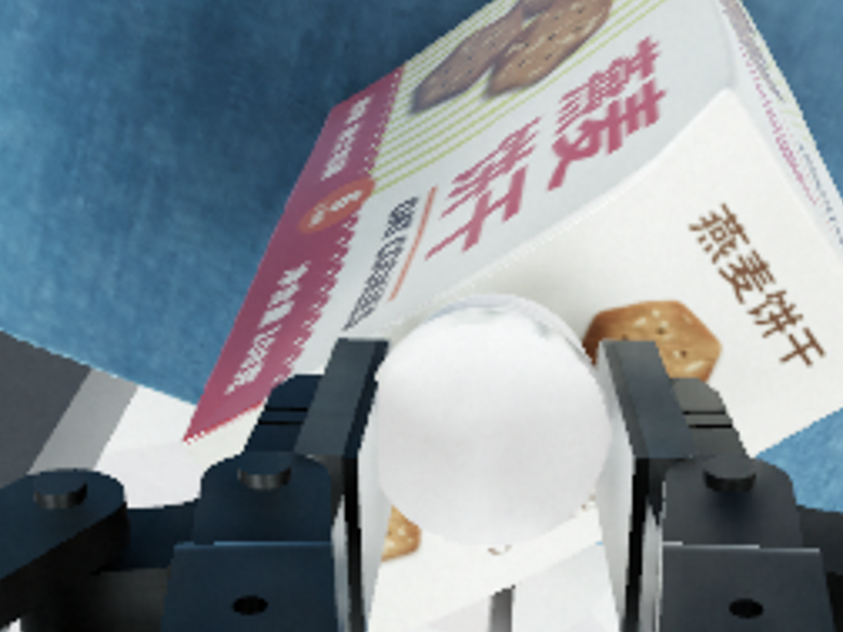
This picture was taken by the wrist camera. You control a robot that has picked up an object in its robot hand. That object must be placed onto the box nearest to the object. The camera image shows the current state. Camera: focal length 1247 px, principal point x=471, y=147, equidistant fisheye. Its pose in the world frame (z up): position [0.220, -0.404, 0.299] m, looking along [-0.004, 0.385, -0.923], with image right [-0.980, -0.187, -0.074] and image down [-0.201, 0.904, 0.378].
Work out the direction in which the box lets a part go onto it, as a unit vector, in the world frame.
[0.00, 0.00, -1.00]

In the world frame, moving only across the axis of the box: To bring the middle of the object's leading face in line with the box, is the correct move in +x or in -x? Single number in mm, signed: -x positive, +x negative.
-1.8

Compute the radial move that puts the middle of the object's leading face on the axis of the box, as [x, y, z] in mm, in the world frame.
[1.8, 20.8, 0.0]

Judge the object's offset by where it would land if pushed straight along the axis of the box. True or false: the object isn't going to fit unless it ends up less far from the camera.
False

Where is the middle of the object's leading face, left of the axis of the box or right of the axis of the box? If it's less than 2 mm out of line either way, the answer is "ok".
Right

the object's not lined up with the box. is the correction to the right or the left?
to the left

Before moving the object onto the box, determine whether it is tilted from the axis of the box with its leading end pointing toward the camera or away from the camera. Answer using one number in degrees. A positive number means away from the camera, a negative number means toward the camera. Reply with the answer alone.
19.3

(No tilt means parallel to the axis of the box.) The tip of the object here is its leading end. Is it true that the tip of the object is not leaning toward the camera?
Yes

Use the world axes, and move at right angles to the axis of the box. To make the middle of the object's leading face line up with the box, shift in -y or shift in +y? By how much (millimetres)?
+y, 20.8 mm

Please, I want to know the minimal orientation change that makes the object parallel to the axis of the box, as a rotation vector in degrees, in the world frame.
[-19, -3, 0]
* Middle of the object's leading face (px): x=494, y=389
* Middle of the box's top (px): x=456, y=472
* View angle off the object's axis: 14.2°
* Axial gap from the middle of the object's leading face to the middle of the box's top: 8.5 mm
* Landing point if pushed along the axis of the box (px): x=497, y=354
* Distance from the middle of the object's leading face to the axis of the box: 20.9 mm
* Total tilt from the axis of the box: 19.4°
